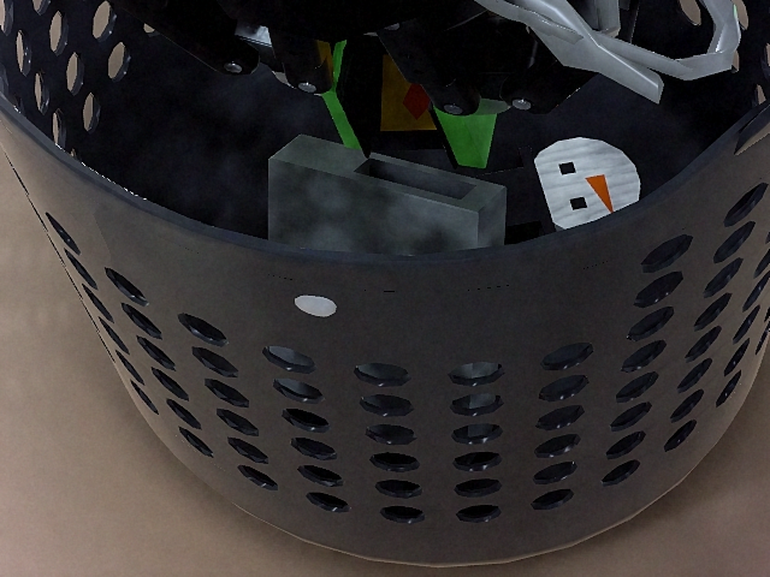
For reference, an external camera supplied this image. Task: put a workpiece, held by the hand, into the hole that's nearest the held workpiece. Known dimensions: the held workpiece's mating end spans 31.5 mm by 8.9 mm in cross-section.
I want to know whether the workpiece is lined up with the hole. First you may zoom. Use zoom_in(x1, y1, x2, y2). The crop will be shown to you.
zoom_in(250, 0, 490, 240)
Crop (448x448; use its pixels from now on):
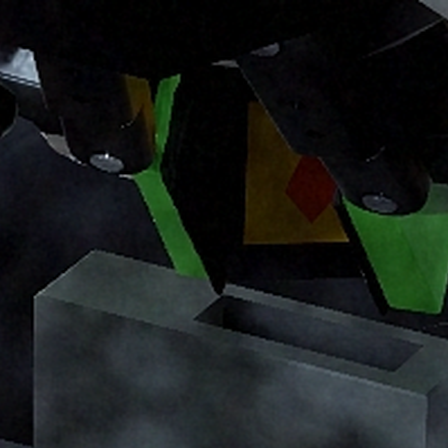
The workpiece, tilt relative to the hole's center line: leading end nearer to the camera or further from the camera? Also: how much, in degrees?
0°
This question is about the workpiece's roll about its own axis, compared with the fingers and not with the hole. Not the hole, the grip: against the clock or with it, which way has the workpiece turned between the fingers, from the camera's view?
against
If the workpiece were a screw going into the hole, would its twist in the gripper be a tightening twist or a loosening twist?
It would be a loosening twist of 23 degrees.
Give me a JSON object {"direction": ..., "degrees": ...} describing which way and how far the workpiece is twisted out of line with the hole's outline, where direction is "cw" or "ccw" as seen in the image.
{"direction": "ccw", "degrees": 35}
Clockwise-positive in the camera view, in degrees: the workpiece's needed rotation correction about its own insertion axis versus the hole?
35°
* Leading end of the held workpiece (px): (305, 268)
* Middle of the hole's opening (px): (307, 332)
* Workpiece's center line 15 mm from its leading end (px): (309, 172)
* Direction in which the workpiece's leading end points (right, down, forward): [-0.03, 0.87, 0.48]
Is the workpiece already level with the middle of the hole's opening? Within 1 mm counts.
No
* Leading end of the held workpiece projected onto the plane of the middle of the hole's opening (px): (303, 332)
